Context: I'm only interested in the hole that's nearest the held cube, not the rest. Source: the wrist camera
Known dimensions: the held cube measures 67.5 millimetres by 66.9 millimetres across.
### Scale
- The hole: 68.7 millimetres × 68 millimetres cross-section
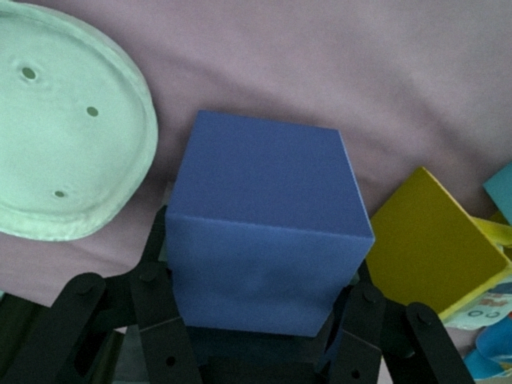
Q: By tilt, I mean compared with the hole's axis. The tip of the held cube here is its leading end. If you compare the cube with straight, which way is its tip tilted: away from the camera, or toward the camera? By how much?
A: Toward the camera, 3 degrees

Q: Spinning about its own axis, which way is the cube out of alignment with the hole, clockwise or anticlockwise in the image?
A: It's out clockwise.

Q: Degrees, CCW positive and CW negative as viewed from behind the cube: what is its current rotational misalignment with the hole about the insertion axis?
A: -2°
